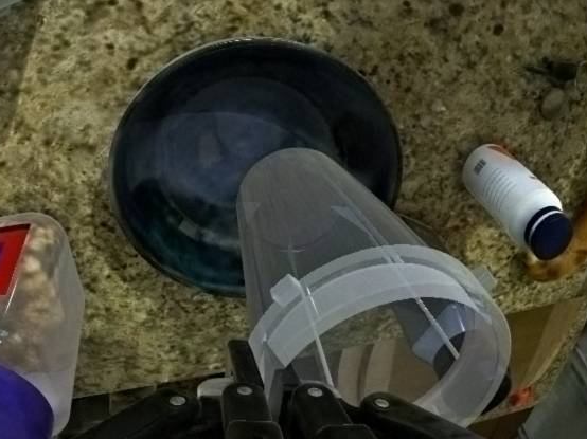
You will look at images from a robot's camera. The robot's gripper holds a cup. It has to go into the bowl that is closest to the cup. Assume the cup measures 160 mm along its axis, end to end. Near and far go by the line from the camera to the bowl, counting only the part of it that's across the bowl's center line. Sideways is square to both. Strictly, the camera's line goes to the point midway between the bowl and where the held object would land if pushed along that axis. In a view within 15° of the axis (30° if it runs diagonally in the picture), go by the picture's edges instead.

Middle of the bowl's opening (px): (263, 186)
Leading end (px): (293, 201)
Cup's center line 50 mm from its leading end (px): (315, 241)
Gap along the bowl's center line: 3.8 mm
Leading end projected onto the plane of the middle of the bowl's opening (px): (292, 198)
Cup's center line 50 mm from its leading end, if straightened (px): (315, 248)
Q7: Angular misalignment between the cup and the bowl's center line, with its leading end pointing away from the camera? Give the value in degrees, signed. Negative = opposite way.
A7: +5
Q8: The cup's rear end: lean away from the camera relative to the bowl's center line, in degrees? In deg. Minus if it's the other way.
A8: -5
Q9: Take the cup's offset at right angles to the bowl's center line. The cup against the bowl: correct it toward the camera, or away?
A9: toward the camera
